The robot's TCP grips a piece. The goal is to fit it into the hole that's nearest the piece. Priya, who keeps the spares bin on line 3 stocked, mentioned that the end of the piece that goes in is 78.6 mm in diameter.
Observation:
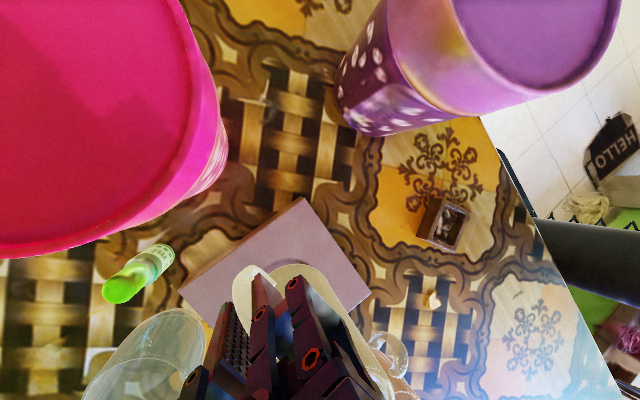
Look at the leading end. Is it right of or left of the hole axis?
Right

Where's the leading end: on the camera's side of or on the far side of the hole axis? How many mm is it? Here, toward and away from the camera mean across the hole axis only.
Camera's side, 5.5 mm

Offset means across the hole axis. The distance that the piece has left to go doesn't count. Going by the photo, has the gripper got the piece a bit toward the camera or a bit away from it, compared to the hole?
A bit toward the camera, 5.5 mm.

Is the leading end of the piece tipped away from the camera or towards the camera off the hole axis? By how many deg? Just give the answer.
Towards, 2°

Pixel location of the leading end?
(293, 302)

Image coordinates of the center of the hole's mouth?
(286, 293)

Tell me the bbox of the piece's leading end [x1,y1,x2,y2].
[252, 263, 331, 339]

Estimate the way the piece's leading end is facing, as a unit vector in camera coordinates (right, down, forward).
[-0.27, -0.11, 0.96]

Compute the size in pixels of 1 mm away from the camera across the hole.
0.8

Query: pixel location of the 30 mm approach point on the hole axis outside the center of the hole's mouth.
(290, 306)

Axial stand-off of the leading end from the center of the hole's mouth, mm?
33.5 mm

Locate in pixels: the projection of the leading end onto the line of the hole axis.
(291, 308)

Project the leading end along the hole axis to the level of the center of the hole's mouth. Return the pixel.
(288, 288)
